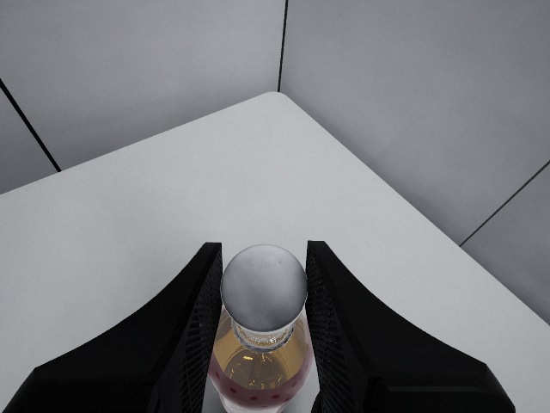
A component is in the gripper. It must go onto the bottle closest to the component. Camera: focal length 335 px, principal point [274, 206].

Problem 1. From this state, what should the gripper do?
Tilt the component's upper end 3° to the right and 11° away from the viewer, pivoting on its leading end. Shift the component 3 mm away from the viewer. Then push it straight on.
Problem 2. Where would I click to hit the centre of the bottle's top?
[265, 307]
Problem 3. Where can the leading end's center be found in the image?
[265, 291]
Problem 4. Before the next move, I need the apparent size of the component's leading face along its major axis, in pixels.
82 px
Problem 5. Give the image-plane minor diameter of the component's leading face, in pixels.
80 px
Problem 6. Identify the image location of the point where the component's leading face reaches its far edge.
[269, 253]
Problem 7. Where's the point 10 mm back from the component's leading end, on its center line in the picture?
[264, 286]
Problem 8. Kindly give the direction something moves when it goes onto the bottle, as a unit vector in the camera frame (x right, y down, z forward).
[-0.07, 0.59, 0.81]
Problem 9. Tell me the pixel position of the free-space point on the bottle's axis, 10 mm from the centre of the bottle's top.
[266, 299]
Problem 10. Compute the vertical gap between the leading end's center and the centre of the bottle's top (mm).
25 mm
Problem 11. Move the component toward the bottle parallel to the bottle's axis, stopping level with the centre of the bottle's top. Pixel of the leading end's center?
[262, 314]
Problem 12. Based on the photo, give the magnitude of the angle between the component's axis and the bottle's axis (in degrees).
12°
